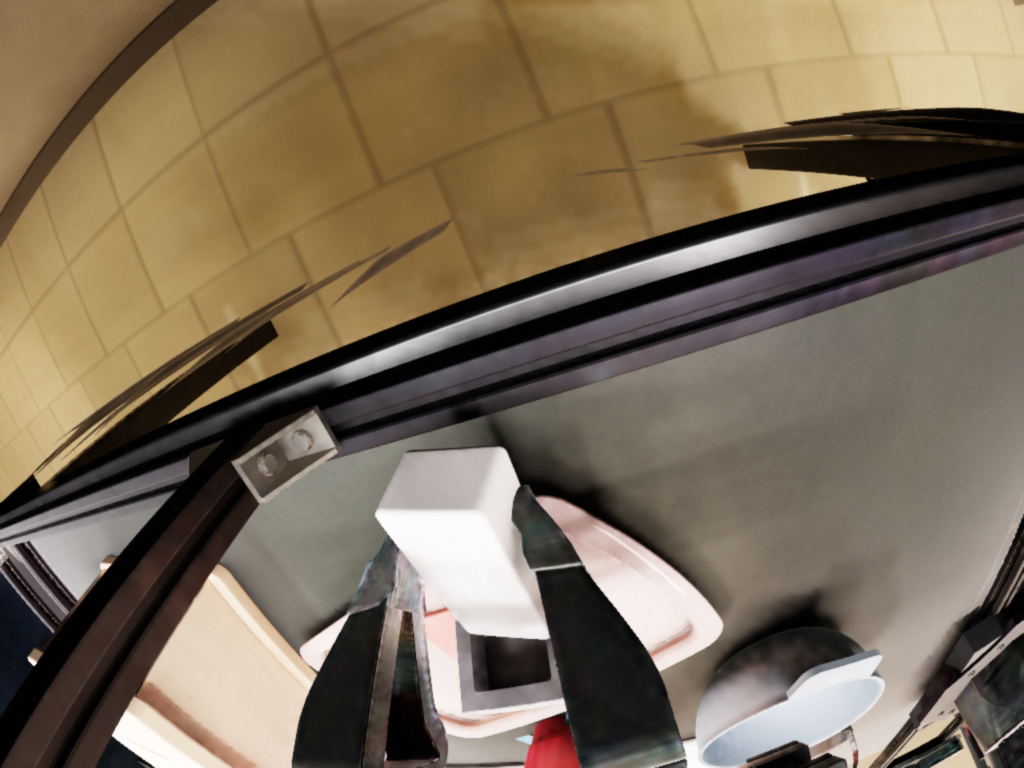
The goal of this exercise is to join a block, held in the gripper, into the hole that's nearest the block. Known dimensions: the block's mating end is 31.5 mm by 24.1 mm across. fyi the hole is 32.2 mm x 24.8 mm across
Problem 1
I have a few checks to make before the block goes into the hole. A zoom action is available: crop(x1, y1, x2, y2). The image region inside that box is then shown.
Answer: crop(260, 380, 630, 750)
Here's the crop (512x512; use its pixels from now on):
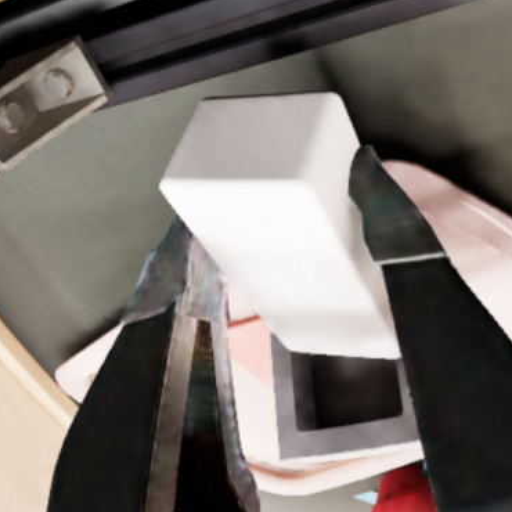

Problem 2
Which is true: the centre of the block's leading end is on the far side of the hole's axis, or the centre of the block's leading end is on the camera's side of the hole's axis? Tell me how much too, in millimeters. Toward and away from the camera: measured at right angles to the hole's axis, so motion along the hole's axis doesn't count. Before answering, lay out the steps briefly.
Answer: Leading end at (353,316), hole at (343,381)
Gap along the axis ≈ 7.3 mm
Pushed straight in, it lands at (366,321)
Its miss has a component of 3.6 px towards the camera
Scale that way ≈ 3.23 px/mm
Offset = 3.6 / 3.23 = 1.1 mm
Answer: 1.1 mm to the camera's side

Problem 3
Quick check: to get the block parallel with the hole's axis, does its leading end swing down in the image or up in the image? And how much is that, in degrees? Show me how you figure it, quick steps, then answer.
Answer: Leading end at (353,316)
50 mm back along its center line: (287,207)
If it were straight, that would be at (235,268)
The difference has a component of 73.8 px up in the image
At about 4.75 px/mm, that's 73.8 / 4.75 = 15.5 mm
Its rear end leans asin(15.5 / 50) = 18° that way, so its leading end points down in the image
Answer: 18° up

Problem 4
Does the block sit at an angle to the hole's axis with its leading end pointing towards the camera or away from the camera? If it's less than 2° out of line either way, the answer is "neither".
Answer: Away

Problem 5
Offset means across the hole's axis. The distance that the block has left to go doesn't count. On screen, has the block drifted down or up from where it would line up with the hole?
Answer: Up

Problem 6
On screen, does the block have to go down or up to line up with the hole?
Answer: Down

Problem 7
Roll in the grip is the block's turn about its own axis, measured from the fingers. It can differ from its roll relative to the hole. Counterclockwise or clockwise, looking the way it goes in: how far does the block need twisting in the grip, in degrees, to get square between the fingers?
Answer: counterclockwise, 16 degrees

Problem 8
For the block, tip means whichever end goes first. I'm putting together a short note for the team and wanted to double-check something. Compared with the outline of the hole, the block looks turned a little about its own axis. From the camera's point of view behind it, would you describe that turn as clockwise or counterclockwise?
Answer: Clockwise

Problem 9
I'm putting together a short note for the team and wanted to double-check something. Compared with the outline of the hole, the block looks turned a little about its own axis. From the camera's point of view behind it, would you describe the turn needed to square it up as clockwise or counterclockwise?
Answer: Counterclockwise

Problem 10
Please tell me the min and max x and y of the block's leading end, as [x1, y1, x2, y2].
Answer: [288, 276, 416, 361]

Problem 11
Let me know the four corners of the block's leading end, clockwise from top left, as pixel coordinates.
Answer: (309,276), (416,279), (403,361), (288,352)

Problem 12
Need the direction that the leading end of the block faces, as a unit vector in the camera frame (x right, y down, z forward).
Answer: [0.28, 0.79, 0.54]

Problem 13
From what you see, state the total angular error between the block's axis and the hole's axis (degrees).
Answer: 19
